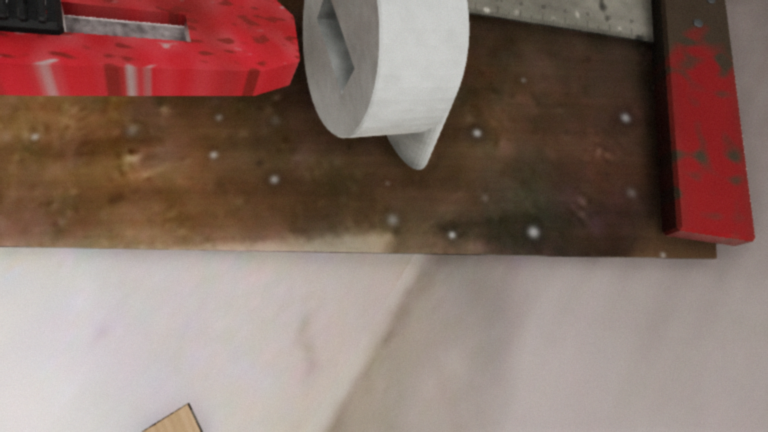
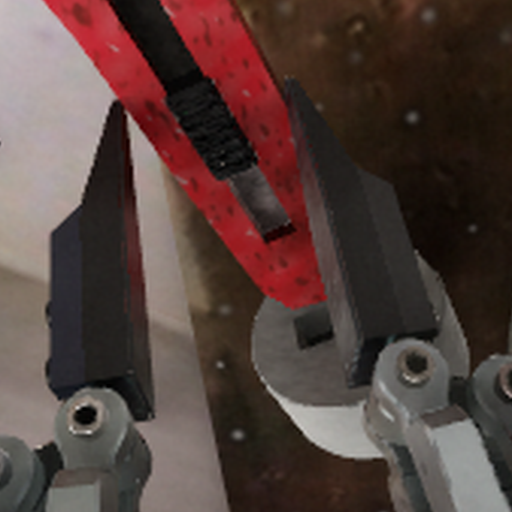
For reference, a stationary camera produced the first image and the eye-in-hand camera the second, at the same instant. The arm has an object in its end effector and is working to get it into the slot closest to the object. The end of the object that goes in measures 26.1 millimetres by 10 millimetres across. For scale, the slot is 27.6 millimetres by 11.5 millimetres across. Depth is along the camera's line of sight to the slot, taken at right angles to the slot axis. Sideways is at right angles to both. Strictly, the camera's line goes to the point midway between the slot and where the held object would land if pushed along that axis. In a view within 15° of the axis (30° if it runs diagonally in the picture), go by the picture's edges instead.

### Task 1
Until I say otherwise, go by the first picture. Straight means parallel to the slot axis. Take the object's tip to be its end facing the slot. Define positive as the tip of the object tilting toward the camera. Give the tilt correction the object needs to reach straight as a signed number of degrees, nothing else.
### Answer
1.9
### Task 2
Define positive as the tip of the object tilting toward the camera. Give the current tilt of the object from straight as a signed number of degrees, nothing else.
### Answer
-1.9
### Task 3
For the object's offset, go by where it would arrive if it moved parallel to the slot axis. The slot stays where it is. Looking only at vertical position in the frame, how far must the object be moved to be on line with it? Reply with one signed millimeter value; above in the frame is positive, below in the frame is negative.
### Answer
+0.8 mm
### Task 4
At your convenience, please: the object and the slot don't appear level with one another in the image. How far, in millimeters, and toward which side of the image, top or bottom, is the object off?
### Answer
Toward the bottom, 0.8 mm
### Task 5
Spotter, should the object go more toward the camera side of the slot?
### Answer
Yes
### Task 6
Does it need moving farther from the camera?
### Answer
No.
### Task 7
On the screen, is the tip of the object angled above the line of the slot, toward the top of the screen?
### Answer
No
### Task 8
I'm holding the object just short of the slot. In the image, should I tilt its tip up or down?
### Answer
Up
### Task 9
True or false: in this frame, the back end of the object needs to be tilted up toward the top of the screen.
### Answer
False
